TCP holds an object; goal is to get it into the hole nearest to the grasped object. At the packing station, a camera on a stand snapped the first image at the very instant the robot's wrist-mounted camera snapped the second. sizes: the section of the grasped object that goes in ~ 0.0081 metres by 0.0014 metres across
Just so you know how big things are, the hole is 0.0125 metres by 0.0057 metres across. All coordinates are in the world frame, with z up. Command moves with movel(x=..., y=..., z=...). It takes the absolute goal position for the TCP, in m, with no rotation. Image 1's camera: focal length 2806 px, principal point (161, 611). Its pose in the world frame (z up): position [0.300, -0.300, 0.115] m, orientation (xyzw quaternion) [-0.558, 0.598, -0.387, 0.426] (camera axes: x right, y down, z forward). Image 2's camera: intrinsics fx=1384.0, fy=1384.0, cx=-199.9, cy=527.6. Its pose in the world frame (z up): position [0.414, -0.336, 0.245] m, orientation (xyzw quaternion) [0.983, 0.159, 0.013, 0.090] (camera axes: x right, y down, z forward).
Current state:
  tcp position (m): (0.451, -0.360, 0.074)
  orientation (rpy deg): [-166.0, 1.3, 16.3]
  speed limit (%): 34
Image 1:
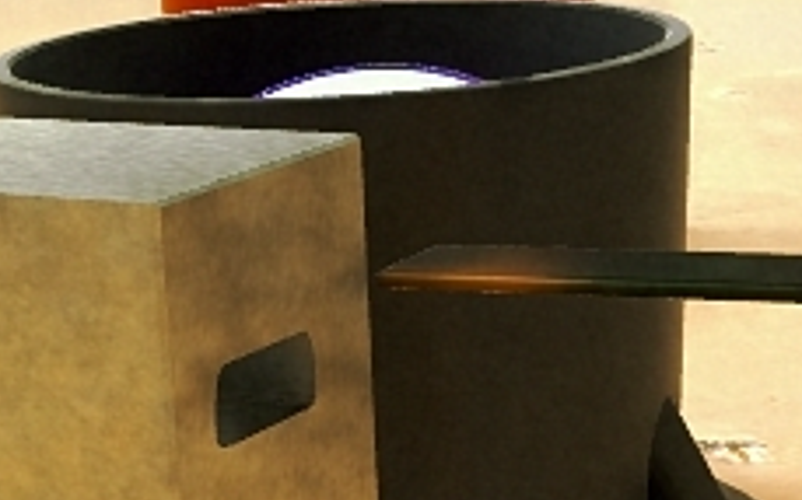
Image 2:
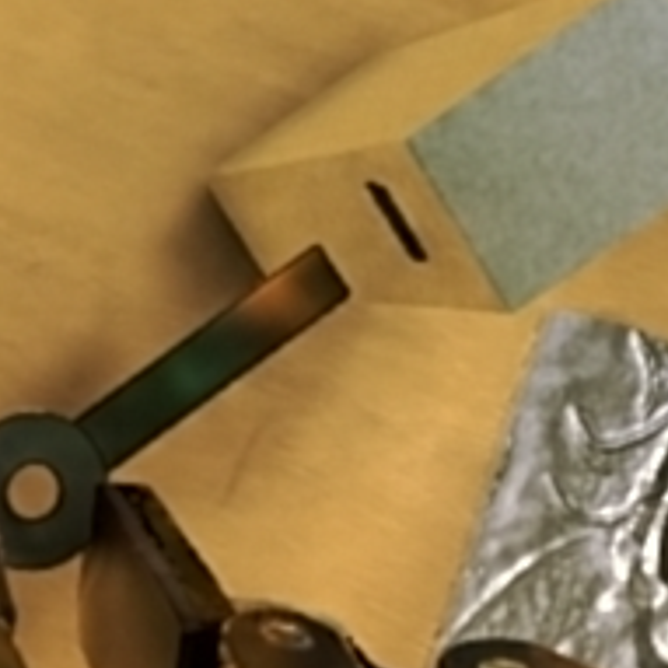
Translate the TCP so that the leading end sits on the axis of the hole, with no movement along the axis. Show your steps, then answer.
Now at (0.451, -0.360, 0.074)
Move by (0.001, -0.001, -0.010)
x: 0.451 + 0.001 = 0.452
y: -0.360 - 0.001 = -0.361
z: 0.074 - 0.010 = 0.064
Answer: movel(x=0.452, y=-0.361, z=0.064)
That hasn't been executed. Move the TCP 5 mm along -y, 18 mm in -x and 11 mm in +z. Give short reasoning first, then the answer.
Now at (0.451, -0.360, 0.074)
Move by (-0.018, -0.005, 0.011)
x: 0.451 - 0.018 = 0.433
y: -0.360 - 0.005 = -0.365
z: 0.074 + 0.011 = 0.085
Answer: movel(x=0.433, y=-0.365, z=0.085)
